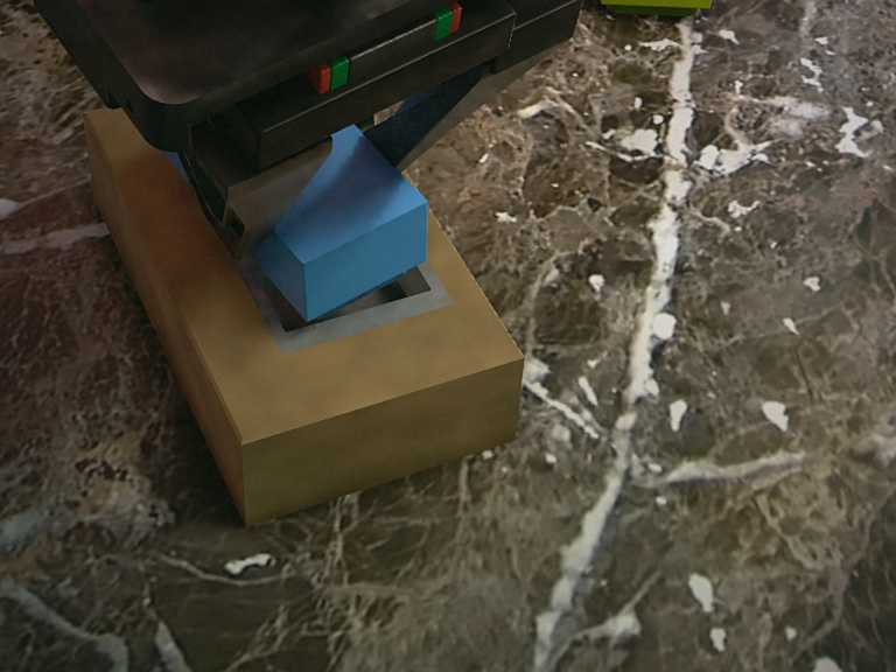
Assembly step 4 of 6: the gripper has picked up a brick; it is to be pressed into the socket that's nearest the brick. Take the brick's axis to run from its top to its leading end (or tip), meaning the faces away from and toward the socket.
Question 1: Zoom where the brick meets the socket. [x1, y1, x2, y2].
[90, 20, 580, 510]
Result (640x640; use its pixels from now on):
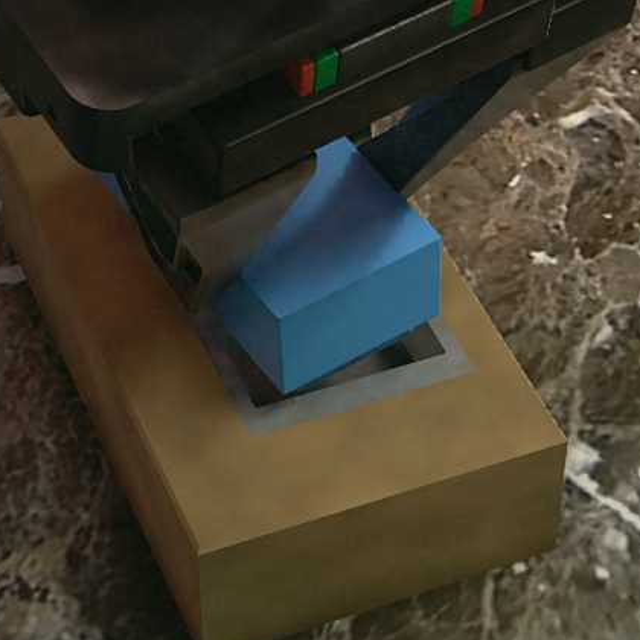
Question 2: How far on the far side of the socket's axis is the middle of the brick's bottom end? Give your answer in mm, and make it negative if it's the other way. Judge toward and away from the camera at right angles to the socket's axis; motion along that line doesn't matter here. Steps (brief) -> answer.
Leading end at [262, 258], socket at [279, 253]
Gap along the axis ≈ 1.8 mm
Pushed straight in, it lands at [263, 266]
Its miss has a component of 13.0 px to the near side
Scale that way ≈ 3.95 px/mm
Offset = 13.0 / 3.95 = 3.3 mm
Answer: -3.3
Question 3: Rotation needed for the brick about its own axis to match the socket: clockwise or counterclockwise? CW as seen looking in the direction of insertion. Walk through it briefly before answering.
Across its leading end, its midline runs from [197, 290] to [326, 227]
Matched to the socket, that would run from [190, 281] to [333, 236]
So it's rolled about 11° counterclockwise
Answer: clockwise
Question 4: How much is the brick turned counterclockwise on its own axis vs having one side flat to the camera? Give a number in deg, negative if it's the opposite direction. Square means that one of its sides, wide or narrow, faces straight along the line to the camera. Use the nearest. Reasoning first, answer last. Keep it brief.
Across its leading end, its midline runs from [197, 290] to [326, 227]
Square to the camera, that would run from [186, 264] to [339, 253]
So it's rolled about 29° counterclockwise
Answer: +29
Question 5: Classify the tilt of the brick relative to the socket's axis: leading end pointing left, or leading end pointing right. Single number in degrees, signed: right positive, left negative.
+2
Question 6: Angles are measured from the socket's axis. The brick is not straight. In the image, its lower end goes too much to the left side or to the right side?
right
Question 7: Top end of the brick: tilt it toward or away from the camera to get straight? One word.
away
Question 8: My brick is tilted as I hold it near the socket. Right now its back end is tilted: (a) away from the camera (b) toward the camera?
b
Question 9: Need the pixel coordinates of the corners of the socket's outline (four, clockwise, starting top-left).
[124, 159], [301, 115], [446, 353], [255, 408]
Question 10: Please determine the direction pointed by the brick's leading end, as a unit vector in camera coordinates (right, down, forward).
[-0.02, 0.63, 0.78]
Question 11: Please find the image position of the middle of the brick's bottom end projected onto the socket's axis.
[279, 245]
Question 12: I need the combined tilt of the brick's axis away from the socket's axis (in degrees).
4
